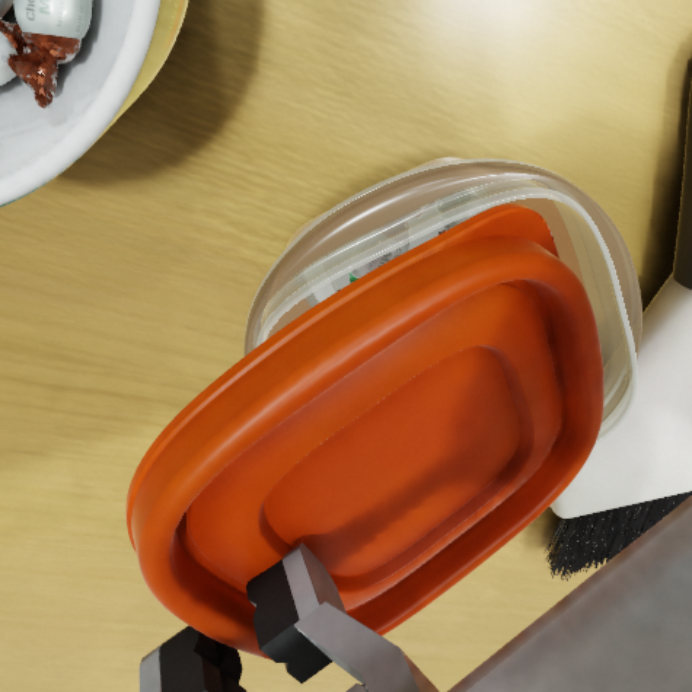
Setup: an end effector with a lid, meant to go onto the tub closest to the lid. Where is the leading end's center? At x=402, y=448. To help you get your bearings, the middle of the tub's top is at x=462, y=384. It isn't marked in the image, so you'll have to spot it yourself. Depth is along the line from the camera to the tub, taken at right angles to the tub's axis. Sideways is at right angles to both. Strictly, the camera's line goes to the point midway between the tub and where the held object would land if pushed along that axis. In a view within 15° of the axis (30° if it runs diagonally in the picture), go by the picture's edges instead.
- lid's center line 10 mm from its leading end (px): x=423, y=479
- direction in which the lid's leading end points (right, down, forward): [-0.44, -0.48, 0.76]
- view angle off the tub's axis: 44°
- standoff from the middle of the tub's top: 25 mm
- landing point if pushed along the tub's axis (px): x=383, y=384
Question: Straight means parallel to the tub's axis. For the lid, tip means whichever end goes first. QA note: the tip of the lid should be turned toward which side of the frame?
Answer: Right
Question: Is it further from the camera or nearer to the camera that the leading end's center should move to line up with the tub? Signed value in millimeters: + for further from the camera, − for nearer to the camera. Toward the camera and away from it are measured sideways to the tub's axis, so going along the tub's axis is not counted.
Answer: 11
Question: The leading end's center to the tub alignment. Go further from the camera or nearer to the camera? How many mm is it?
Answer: further, 11 mm
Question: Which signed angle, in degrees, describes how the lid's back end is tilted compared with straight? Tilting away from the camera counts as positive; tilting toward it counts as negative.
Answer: +11°
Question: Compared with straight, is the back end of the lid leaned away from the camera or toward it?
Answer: Away from the camera
